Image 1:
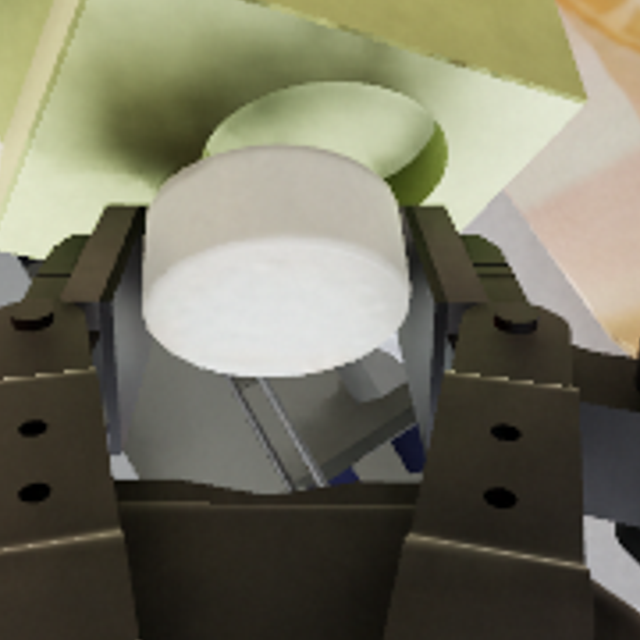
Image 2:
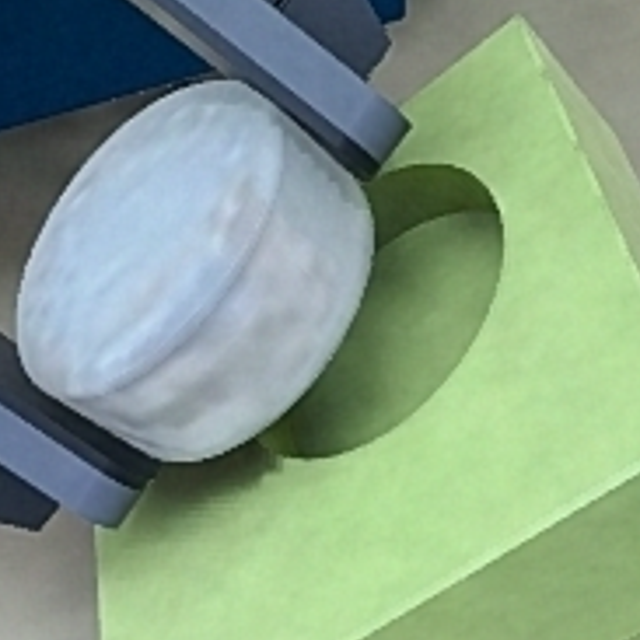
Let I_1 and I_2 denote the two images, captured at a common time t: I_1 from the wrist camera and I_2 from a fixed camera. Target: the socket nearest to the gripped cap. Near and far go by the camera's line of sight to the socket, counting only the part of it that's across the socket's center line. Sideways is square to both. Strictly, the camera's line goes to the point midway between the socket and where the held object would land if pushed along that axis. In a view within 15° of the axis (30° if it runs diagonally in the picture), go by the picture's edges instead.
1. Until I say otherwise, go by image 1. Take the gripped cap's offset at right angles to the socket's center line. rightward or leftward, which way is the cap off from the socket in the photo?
leftward

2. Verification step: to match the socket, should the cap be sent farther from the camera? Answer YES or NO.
YES

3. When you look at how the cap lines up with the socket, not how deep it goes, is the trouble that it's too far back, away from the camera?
No
